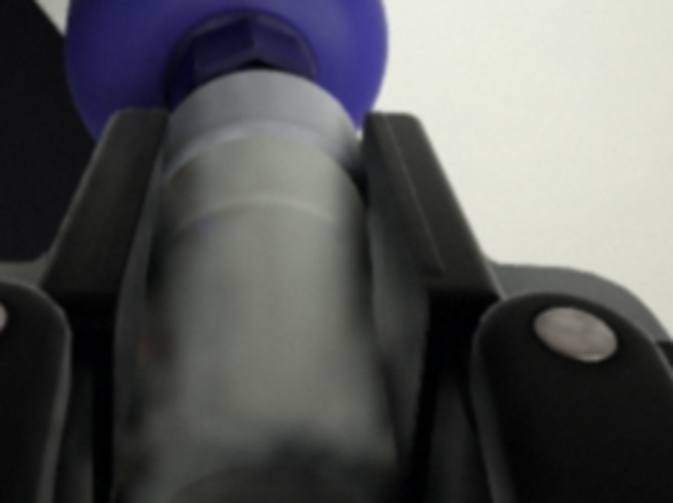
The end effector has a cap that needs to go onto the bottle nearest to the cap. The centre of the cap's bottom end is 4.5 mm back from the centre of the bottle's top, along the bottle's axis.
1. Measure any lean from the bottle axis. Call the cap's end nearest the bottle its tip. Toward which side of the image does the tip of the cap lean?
Right

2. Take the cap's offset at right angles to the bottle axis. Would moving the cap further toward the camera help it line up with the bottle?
Yes

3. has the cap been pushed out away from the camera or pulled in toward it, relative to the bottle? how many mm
pushed out away from the camera, 3.7 mm

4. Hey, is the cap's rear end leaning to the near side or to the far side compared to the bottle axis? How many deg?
Near side, 2.9 degrees

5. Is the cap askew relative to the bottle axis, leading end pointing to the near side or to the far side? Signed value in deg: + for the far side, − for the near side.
2.9
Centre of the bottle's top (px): (251, 119)
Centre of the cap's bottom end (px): (260, 162)
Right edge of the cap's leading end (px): (359, 139)
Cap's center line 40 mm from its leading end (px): (259, 417)
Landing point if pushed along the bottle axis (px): (255, 145)
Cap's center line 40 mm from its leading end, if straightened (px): (330, 418)
